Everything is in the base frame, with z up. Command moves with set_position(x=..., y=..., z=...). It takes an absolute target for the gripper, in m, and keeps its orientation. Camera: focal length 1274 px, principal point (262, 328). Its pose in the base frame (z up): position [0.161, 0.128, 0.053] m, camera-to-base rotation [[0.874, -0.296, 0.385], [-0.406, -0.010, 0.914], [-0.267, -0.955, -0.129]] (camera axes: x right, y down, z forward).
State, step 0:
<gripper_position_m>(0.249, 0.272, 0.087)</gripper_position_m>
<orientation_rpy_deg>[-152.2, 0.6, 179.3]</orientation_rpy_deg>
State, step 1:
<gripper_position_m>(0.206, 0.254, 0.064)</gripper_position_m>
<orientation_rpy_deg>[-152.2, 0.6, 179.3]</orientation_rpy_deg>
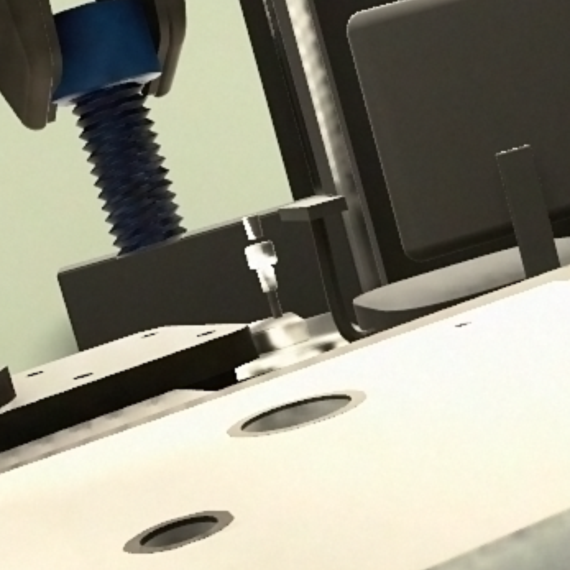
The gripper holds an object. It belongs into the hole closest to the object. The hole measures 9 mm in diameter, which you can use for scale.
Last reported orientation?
[-152.2, 0.6, 179.3]
